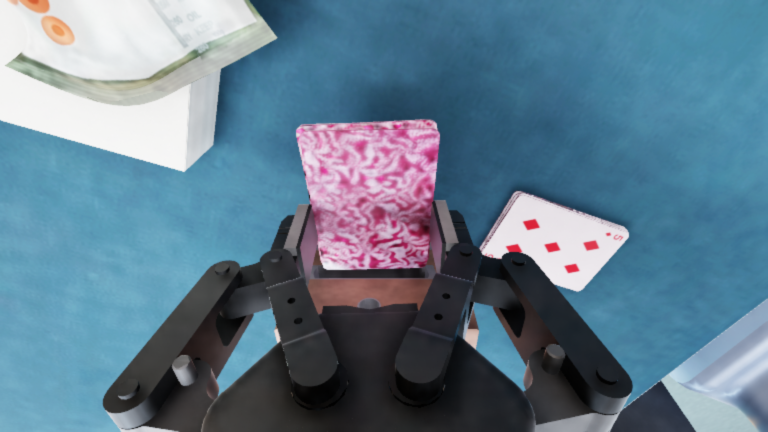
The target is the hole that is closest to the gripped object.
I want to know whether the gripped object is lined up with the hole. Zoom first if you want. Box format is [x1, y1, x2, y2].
[220, 10, 540, 330]
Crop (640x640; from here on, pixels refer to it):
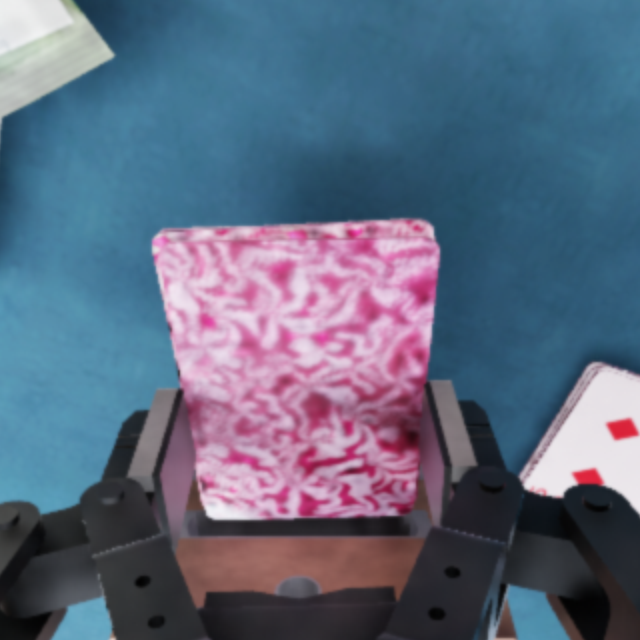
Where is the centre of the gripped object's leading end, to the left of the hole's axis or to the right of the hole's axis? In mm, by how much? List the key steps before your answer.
Leading end at (310, 510), hole at (302, 524)
Gap along the axis ≈ 1.9 mm
Pushed straight in, it lands at (310, 515)
Its miss has a component of 8.8 px to the right
Scale that way ≈ 3.57 px/mm
Offset = 8.8 / 3.57 = 2.5 mm
So: 2.5 mm right
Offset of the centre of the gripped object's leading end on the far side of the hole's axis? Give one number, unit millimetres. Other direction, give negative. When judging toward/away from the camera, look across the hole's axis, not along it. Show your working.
Leading end at (310, 510), hole at (302, 524)
Gap along the axis ≈ 1.9 mm
Pushed straight in, it lands at (310, 515)
Its miss has a component of 8.3 px further from the camera
Scale that way ≈ 2.32 px/mm
Offset = 8.3 / 2.32 = 3.6 mm
So: 3.6
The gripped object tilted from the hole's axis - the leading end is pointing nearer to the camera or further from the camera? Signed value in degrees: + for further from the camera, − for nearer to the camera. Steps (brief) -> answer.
If it were straight, the gripped object would be seen about 51° from end-on
It's seen about 40° from end-on
Its tail end leans 51 - 40 = 11° nearer to the camera, so its leading end points further from the camera
So: 11
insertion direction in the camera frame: [0.01, 0.85, 0.53]
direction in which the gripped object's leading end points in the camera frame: [0.02, 0.73, 0.68]
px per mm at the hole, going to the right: 3.6
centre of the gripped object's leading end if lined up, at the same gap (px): (301, 518)
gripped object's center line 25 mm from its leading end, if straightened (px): (308, 436)
